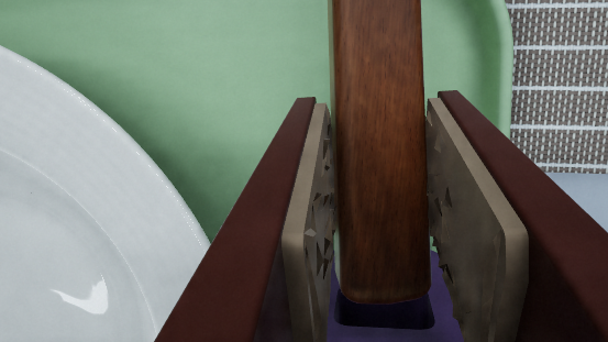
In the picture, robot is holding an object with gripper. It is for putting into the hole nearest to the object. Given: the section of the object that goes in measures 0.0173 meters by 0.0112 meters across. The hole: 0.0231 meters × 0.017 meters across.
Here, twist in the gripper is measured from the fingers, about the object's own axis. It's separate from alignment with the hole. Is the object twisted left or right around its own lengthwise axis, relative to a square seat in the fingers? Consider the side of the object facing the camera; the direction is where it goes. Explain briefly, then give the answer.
Across its leading end, its midline runs from (345, 297) to (419, 291)
Square in the fingers, that would run from (344, 295) to (420, 293)
So it's rolled about 8° right
=> Right
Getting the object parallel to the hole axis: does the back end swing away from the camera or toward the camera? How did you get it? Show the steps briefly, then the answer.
Leading end at (382, 294)
50 mm back along its center line: (373, 28)
If it were straight, that would be at (375, 27)
The difference has a component of 1.0 px away from the camera
At about 0.61 px/mm, that's 1.0 / 0.61 = 1.6 mm
Its back end leans asin(1.6 / 50) = 2° that way, so its leading end points toward the camera
=> Toward
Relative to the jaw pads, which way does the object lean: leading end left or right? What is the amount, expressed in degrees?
0°
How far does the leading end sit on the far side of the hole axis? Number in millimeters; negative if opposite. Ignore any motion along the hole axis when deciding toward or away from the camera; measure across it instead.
-15.7
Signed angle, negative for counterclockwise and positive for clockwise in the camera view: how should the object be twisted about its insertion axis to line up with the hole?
13°
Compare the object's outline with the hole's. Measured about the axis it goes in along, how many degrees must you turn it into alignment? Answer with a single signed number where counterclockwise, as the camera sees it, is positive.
-13 degrees
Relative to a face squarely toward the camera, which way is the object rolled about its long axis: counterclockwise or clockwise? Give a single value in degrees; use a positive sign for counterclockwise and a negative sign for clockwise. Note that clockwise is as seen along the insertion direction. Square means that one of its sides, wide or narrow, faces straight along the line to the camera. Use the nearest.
10
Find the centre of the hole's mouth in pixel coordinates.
(382, 305)
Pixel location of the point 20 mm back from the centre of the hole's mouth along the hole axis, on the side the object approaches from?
(380, 225)
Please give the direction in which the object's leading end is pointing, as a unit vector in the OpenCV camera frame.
[0.05, 0.99, 0.14]
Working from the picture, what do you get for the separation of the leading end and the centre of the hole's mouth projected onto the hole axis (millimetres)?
12.2
